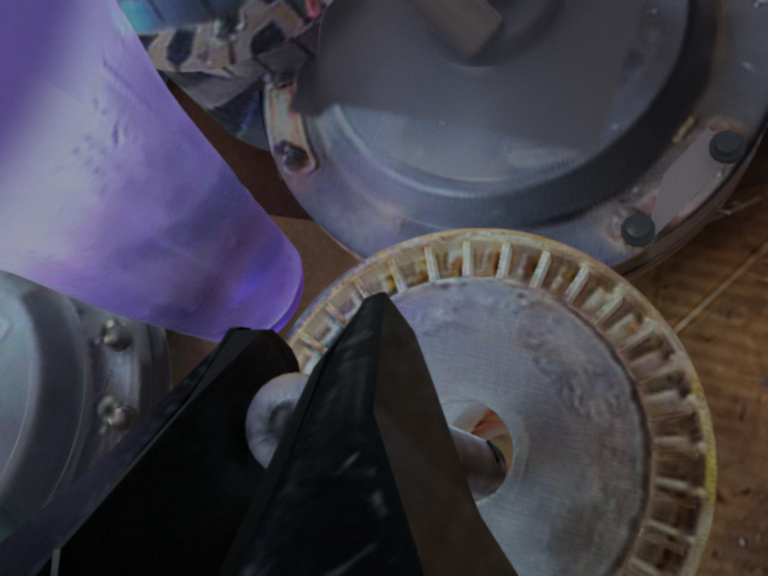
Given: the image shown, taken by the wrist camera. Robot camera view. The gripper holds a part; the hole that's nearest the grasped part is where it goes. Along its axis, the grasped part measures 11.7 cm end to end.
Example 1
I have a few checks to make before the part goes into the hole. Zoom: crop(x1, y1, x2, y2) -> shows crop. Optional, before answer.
crop(370, 276, 670, 576)
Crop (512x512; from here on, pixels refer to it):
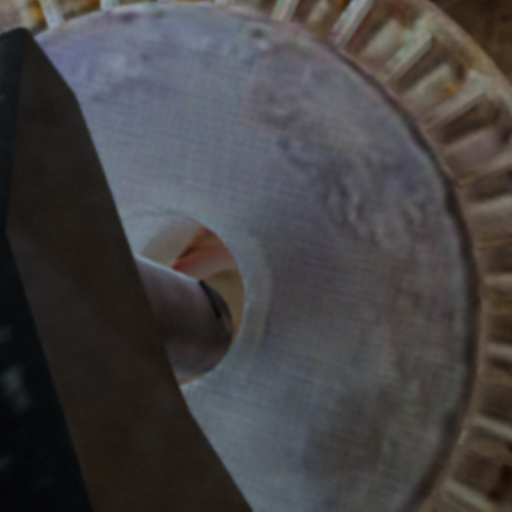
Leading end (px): [185, 327]
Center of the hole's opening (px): [157, 298]
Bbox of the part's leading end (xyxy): [138, 278, 233, 377]
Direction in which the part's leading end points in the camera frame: [0.29, 0.25, 0.92]
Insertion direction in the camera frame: [0.29, 0.27, 0.92]
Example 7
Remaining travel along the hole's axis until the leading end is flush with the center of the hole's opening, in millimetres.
Hard to tell from nearly end-on: roughly 8 to 32 mm. A look from the side would help.
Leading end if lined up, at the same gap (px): [137, 290]
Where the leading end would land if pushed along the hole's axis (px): [203, 333]
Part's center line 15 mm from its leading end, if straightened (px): [164, 320]
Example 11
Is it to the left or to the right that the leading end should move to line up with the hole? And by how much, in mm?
Left, 7.0 mm
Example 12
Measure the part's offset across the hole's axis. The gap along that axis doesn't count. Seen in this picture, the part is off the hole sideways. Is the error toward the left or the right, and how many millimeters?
Toward the right, 7.0 mm
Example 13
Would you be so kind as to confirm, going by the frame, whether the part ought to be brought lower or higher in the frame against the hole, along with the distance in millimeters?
Higher, 5.5 mm
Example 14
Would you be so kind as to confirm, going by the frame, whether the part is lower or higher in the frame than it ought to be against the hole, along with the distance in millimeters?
Lower, 5.5 mm
